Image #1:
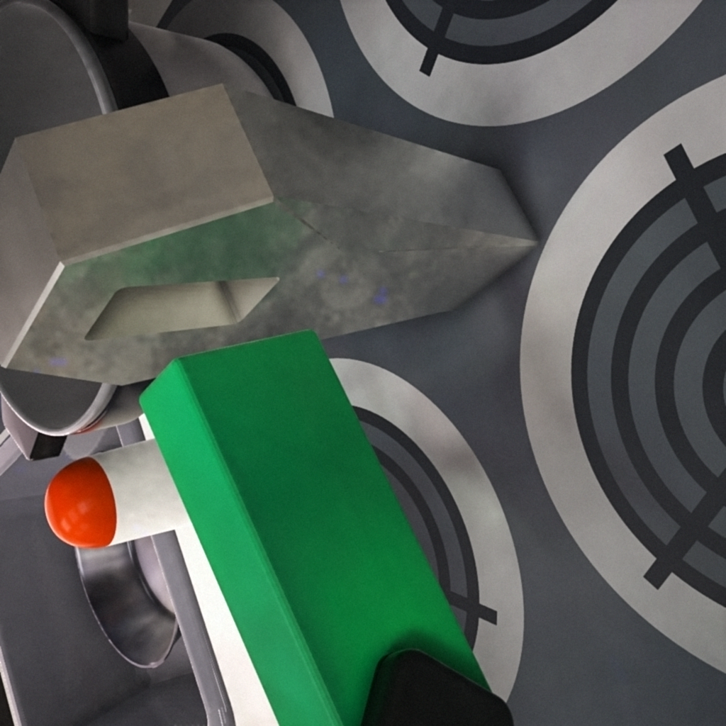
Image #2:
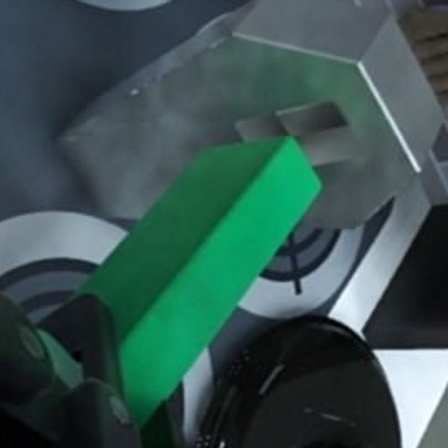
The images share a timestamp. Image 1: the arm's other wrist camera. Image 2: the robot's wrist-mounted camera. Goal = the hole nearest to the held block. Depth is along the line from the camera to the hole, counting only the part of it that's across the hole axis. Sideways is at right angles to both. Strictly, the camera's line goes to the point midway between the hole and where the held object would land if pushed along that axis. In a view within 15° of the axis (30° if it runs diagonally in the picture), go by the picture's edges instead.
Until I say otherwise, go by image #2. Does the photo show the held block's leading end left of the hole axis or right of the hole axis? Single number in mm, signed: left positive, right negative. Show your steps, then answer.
Leading end at (261, 165), hole at (297, 138)
Gap along the axis ≈ 9.7 mm
Pushed straight in, it lands at (280, 138)
Its miss has a component of 14.3 px left
Scale that way ≈ 4.39 px/mm
Offset = 14.3 / 4.39 = 3.3 mm
=> 3.3
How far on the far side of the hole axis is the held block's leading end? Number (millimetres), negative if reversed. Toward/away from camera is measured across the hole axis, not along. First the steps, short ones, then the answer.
Image #2: leading end at (261, 165), hole at (297, 138)
Image #1: leading end at (228, 359), hole at (185, 307)
Let g be the gap along the axis, d the offset away from image #2's camera, and s the offset to the right in image #2
s ≈ -3.3 mm
In image #2 it looks 9.4 mm out along the axis: 0.74 g + 0.67 d + 0.01 s = 9.4
In image #1 it looks 3.2 mm across the axis (right is positive): 1.0 d + 0.03 s = 3.2
Solving: g = 9.8 mm, d = 3.3 mm
=> 3.3
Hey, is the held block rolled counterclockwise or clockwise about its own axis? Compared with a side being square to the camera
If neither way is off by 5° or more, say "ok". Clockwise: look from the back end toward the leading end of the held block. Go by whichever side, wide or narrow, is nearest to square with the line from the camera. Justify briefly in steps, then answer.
Across its leading end, its midline runs from (244, 139) to (277, 191)
Square to the camera, that would run from (235, 145) to (287, 186)
So it's rolled about 30° clockwise
=> clockwise
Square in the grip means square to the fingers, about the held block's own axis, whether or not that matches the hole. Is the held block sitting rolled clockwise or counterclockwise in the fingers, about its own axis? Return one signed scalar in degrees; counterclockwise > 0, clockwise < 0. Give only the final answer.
-3
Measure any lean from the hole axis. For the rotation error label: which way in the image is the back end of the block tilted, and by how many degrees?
Left, 3°
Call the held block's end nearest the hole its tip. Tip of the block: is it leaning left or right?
Right.
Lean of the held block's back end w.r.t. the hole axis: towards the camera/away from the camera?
away
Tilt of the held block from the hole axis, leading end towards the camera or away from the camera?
towards
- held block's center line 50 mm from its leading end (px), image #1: (362, 650)
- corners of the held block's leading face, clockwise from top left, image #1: (172, 355), (316, 325), (272, 363), (133, 397)
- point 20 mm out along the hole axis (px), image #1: (230, 418)
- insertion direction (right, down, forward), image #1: [-0.40, -0.88, 0.26]
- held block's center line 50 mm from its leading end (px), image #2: (128, 330)
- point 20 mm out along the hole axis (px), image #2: (258, 197)
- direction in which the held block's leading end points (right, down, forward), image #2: [0.53, -0.60, 0.60]
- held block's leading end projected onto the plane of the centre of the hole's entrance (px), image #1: (207, 308)
